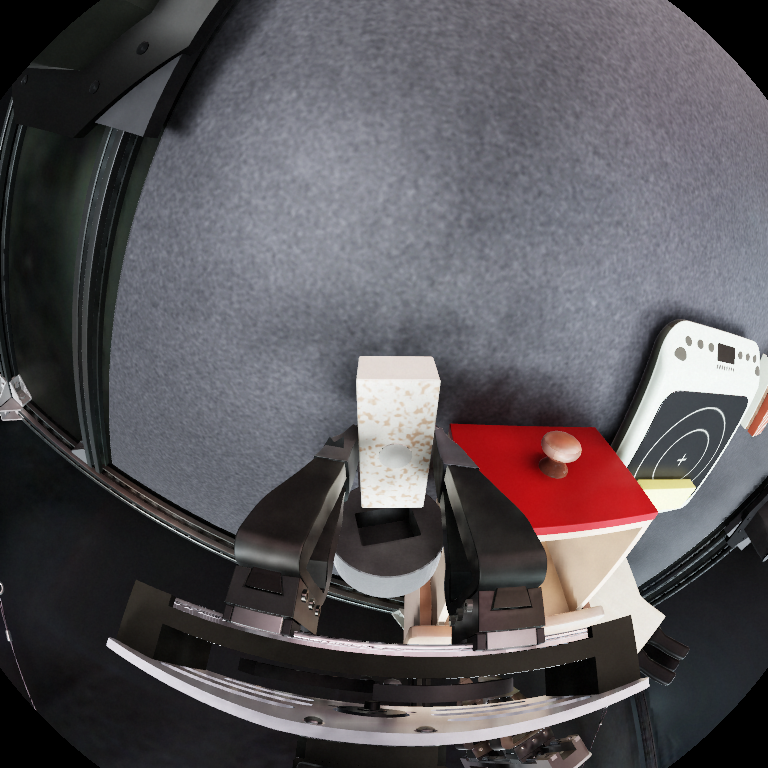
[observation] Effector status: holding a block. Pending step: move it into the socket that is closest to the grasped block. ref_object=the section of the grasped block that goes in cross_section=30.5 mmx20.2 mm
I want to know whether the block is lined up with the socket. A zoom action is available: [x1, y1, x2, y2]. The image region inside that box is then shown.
[290, 350, 550, 610]
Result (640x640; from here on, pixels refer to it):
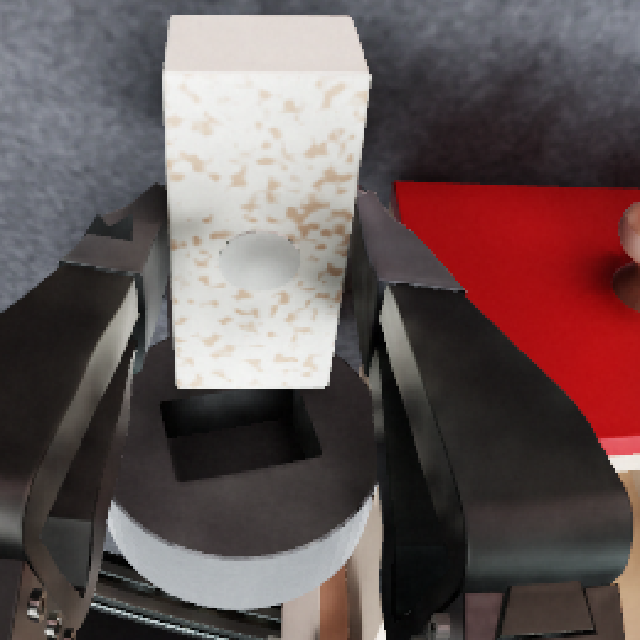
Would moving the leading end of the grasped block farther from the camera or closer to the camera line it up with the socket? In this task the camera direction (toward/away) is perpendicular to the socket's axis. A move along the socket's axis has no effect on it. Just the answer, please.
closer
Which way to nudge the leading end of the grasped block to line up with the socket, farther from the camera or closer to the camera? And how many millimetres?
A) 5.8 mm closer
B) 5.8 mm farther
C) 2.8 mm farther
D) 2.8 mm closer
D
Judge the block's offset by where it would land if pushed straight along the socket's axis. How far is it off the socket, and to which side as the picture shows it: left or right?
1.7 mm to the right
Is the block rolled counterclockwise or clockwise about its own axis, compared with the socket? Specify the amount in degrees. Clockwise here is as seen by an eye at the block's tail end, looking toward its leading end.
clockwise, 12°
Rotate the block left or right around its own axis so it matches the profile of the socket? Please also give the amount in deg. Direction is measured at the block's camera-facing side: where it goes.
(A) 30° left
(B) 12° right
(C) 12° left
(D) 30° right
B
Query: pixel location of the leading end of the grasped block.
(251, 352)
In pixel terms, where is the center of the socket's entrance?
(239, 429)
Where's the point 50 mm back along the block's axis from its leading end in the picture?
(259, 161)
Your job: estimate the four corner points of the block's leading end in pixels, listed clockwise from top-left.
(179, 317), (319, 317), (328, 389), (176, 390)
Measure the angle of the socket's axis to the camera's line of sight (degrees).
34°
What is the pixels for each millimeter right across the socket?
4.4
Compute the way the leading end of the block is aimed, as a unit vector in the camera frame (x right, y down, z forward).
[-0.01, 0.86, 0.51]
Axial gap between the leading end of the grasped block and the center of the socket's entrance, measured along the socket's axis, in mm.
24.8 mm
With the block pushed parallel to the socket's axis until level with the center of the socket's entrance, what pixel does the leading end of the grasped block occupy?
(247, 419)
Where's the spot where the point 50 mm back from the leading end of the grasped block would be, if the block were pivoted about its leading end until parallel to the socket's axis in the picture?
(260, 162)
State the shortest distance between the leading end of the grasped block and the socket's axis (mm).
3.3 mm
